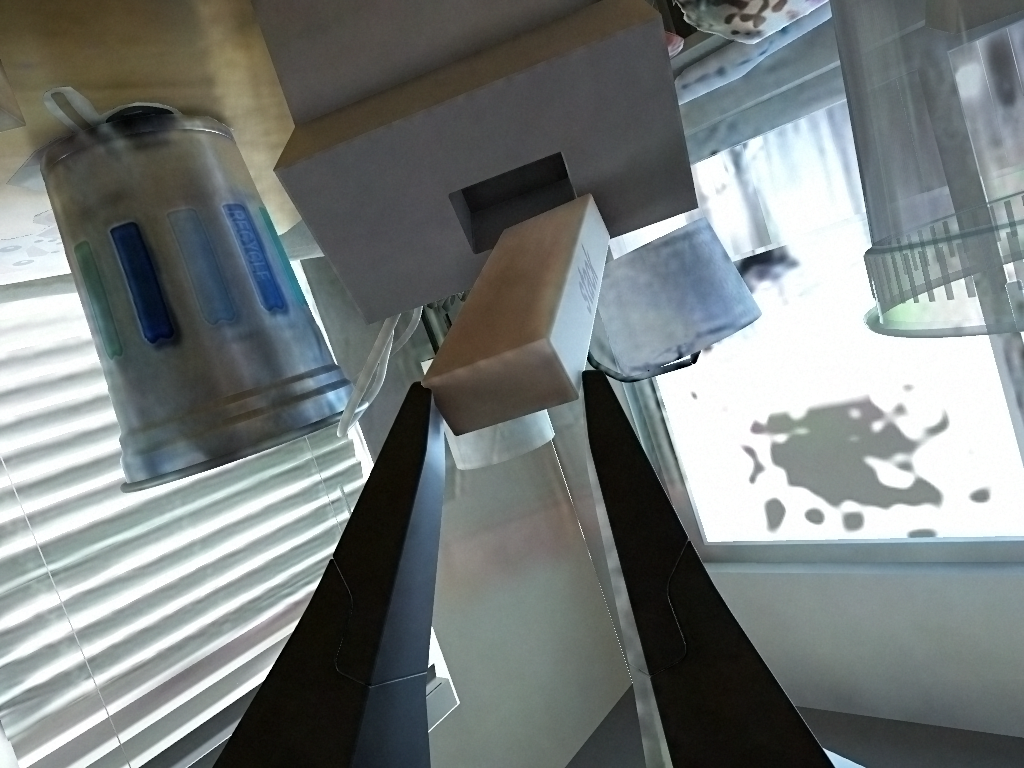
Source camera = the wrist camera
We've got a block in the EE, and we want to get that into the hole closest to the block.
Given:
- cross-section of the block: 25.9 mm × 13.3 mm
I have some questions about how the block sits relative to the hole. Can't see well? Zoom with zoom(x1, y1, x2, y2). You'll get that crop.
zoom(400, 80, 790, 470)
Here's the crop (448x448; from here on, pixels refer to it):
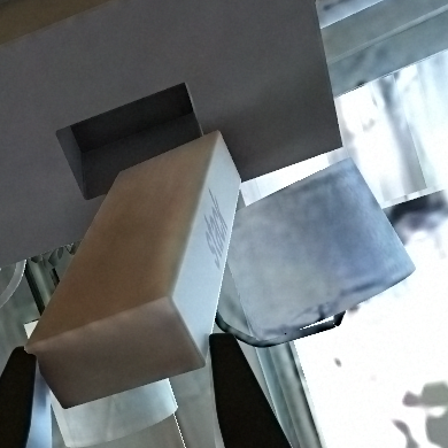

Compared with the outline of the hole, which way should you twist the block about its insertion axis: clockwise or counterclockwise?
Twist it clockwise.

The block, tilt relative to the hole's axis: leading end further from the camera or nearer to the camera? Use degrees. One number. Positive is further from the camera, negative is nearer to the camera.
8.6

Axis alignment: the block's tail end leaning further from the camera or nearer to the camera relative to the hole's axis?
nearer

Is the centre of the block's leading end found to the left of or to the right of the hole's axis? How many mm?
8.5 mm right

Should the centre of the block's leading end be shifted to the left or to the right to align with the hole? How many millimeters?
8.5 mm left

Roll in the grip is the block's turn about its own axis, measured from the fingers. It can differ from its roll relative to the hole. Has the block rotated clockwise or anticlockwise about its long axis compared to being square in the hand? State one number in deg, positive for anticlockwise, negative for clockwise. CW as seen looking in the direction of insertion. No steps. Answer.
21.6

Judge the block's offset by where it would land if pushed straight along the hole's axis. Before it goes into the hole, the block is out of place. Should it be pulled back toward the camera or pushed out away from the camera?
Pulled back

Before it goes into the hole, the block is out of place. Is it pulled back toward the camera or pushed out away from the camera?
Pushed out

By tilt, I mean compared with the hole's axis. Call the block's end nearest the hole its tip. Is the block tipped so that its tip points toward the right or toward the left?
Its tip points toward the right.

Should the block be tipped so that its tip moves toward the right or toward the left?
Its tip should move toward the left.

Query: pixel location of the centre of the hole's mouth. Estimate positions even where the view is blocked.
(133, 143)

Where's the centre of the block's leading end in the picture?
(179, 176)

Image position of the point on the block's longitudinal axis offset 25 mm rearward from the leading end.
(163, 220)

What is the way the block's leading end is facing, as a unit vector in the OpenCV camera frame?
[0.19, -0.55, 0.82]

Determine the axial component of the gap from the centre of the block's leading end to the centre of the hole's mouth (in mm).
4.4

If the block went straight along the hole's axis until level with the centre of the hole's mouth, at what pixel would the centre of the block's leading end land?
(177, 167)

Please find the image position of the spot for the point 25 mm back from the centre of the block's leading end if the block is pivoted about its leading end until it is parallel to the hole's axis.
(194, 230)
